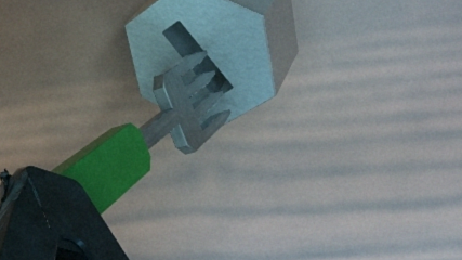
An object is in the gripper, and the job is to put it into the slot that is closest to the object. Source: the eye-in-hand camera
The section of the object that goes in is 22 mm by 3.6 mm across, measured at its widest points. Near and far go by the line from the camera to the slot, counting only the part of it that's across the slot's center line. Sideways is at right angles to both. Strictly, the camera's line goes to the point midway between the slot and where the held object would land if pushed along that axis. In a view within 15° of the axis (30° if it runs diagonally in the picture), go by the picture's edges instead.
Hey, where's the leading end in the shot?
(213, 83)
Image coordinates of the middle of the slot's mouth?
(197, 59)
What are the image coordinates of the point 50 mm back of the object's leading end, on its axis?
(139, 142)
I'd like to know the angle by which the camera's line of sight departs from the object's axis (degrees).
26.4 degrees
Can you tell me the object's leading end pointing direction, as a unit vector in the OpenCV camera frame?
[0.49, -0.26, 0.83]
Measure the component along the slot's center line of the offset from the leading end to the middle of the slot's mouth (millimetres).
2.9 mm
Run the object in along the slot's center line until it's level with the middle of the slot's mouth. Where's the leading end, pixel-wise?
(216, 78)
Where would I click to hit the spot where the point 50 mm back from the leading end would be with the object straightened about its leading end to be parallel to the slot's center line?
(151, 178)
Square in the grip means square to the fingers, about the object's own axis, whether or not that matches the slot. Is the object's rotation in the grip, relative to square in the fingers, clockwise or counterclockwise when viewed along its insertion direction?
Clockwise
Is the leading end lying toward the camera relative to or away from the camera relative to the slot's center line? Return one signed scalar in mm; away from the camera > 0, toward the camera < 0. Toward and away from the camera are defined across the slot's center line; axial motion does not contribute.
1.6
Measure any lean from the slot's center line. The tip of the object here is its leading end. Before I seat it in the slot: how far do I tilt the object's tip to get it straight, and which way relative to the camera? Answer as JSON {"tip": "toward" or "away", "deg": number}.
{"tip": "toward", "deg": 7.2}
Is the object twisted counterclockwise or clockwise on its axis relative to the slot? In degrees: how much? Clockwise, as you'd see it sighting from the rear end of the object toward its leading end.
Clockwise, 13.7 degrees
